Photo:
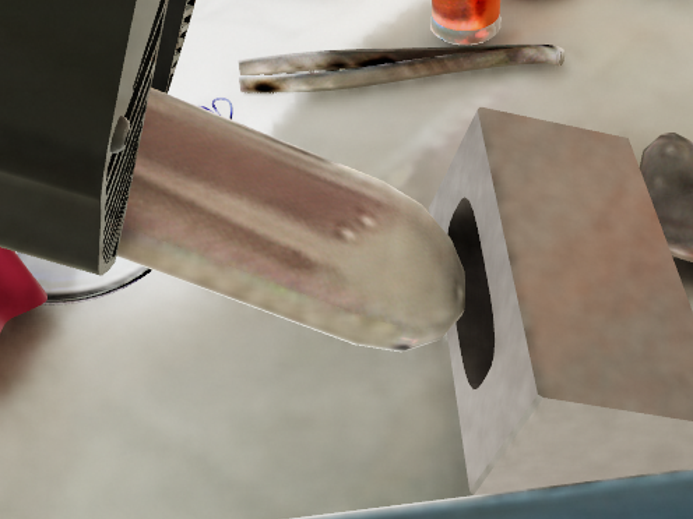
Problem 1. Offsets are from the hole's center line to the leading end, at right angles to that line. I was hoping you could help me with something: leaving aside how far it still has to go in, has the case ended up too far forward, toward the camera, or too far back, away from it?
forward
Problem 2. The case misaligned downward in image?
Yes
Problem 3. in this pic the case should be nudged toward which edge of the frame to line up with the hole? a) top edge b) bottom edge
a
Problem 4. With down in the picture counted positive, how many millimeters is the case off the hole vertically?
1.1 mm
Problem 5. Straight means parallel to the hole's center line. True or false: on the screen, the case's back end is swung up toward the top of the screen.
True
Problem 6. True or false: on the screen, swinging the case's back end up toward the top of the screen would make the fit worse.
True
